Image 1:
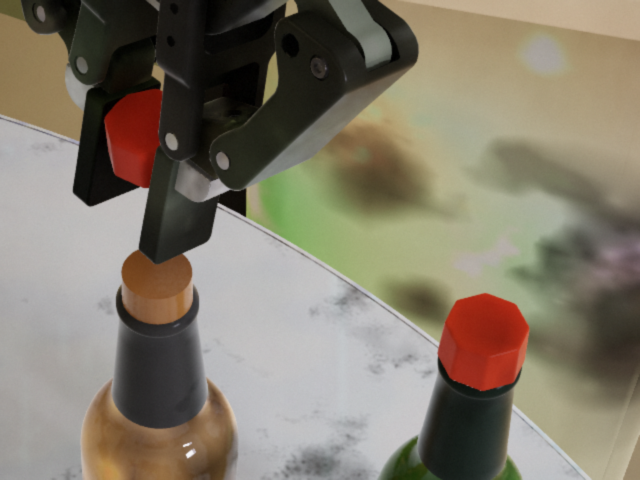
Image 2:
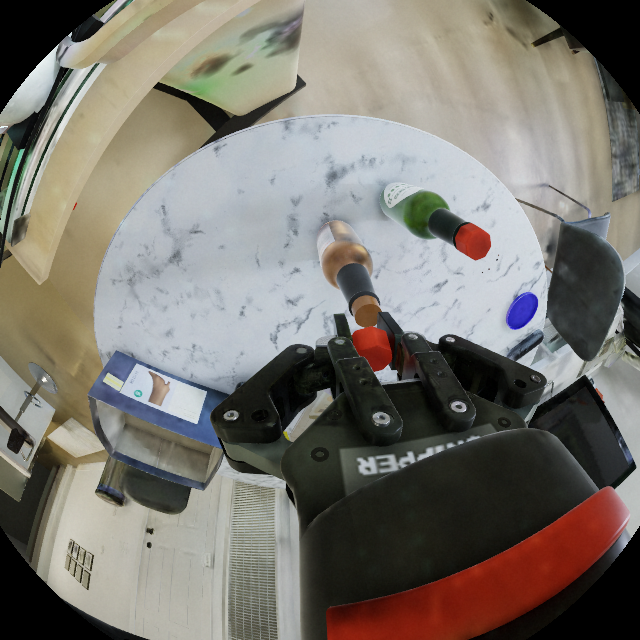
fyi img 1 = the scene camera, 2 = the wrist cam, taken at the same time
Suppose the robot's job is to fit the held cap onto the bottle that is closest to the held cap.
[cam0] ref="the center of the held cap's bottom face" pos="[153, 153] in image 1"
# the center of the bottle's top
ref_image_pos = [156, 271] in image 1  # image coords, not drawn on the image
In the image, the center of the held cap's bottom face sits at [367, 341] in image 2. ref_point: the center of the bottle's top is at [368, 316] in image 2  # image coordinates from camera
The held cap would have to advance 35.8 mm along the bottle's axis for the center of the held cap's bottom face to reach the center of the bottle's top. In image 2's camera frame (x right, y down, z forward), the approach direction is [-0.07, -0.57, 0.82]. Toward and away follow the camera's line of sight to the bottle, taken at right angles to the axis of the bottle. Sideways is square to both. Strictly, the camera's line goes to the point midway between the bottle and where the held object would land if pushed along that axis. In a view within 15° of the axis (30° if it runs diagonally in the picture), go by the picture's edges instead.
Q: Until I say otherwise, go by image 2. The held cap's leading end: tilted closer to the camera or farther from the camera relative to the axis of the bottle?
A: Closer

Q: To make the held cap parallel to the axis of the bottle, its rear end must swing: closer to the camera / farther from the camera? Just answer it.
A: Closer
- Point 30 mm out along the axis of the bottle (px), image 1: [156, 199]
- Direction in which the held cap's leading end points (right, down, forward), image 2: [-0.06, -0.65, 0.75]
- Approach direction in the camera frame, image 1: [-0.06, 0.67, 0.74]
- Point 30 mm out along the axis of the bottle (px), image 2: [379, 343]
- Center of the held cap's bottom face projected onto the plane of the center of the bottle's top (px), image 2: [356, 308]
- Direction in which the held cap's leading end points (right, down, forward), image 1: [0.02, 0.61, 0.79]

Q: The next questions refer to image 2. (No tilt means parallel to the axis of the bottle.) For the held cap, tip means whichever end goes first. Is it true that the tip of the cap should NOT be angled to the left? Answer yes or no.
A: no
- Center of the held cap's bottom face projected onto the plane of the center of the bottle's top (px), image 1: [154, 241]
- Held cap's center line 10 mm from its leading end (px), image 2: [370, 354]

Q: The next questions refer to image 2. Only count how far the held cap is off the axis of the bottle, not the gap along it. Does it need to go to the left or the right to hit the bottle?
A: right

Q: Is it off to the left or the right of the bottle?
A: left

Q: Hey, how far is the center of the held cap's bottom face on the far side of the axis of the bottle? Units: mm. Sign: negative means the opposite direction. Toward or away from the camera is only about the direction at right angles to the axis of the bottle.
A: -9.6
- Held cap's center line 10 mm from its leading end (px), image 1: [149, 129]

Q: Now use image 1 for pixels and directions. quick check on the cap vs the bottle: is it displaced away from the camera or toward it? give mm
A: away from the camera, 11.4 mm

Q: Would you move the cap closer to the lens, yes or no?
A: Yes
